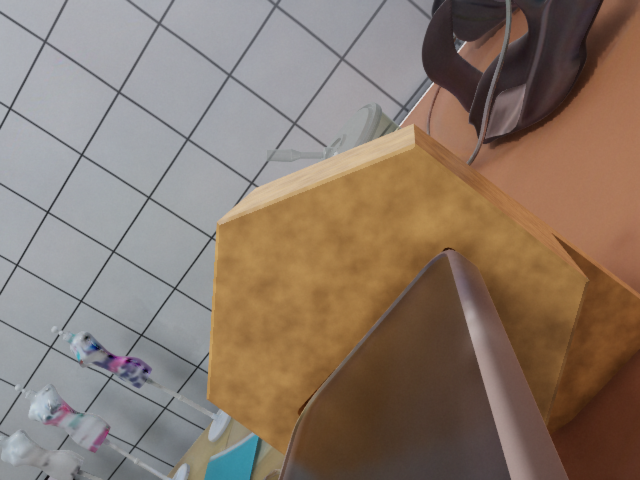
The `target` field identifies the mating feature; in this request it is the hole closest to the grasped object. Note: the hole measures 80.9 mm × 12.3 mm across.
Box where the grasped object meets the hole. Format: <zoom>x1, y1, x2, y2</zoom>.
<zoom>220, 100, 600, 480</zoom>
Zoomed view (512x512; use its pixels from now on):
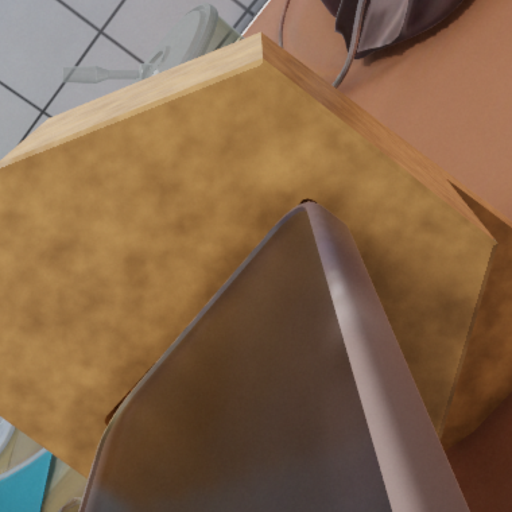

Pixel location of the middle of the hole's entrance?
[216, 331]

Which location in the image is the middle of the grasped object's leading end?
[217, 323]

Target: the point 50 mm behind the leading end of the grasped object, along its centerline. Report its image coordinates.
[209, 449]

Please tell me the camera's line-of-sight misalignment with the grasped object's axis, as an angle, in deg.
26°

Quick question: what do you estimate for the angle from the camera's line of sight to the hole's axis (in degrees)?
29°

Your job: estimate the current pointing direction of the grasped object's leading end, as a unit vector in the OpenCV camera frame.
[0.13, -0.27, 0.95]

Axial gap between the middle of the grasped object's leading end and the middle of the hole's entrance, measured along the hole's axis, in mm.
3.1 mm

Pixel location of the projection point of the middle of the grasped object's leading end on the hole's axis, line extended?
[216, 337]

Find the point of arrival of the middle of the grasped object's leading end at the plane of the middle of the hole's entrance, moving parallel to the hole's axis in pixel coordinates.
[217, 317]

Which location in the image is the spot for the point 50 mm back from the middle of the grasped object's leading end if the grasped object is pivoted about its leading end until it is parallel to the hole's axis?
[204, 457]

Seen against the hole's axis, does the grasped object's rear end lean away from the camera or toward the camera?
toward

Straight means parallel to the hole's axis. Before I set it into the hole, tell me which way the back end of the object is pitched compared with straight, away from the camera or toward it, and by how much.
Toward the camera by 2°

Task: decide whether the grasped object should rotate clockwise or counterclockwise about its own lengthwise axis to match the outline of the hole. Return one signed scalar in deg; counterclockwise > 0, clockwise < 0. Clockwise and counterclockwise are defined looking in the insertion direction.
-1

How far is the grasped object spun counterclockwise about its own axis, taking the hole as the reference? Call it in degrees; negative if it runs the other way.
1

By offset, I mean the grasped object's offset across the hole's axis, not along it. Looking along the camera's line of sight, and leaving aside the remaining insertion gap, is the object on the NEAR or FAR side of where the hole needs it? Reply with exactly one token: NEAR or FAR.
NEAR

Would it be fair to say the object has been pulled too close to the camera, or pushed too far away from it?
pulled

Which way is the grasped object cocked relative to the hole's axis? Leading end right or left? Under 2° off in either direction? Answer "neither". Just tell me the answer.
neither

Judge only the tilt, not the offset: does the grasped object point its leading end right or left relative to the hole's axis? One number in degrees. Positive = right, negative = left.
-1
